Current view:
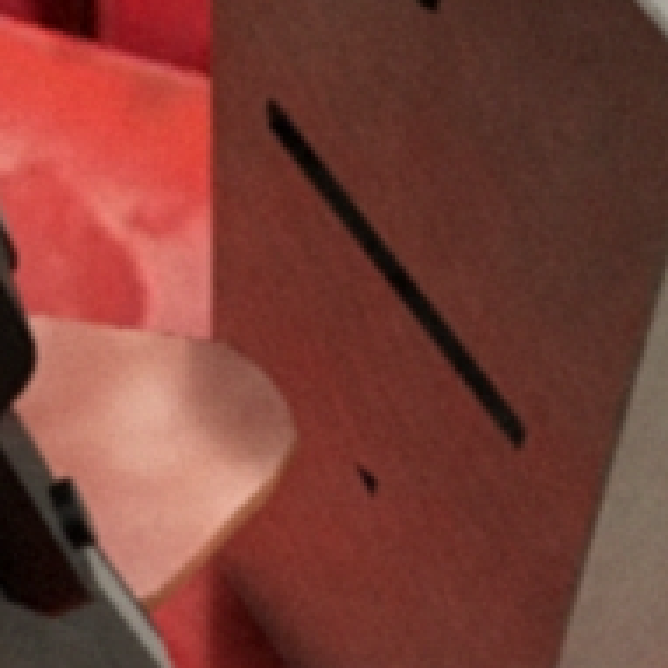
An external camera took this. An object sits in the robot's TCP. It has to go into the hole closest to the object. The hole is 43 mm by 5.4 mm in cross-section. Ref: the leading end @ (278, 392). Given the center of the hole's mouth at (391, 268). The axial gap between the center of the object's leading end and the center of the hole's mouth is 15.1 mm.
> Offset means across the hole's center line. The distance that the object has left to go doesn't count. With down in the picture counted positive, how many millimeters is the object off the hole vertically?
5.1 mm

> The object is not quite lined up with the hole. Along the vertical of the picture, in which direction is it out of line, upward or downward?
Downward

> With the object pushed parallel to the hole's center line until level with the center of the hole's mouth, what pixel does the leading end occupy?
(416, 317)

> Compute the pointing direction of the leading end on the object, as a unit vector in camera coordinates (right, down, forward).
[0.88, -0.28, 0.39]

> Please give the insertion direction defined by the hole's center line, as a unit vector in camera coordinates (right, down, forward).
[0.81, -0.45, 0.38]

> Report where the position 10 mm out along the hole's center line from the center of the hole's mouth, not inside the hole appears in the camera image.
(300, 317)

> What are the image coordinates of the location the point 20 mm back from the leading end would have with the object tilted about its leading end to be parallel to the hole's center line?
(85, 496)

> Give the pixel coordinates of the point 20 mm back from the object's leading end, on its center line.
(70, 459)

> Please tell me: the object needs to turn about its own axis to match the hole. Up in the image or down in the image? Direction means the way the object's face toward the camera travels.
down

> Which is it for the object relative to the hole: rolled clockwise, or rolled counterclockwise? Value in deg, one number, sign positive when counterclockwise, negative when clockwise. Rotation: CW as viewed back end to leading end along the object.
+19
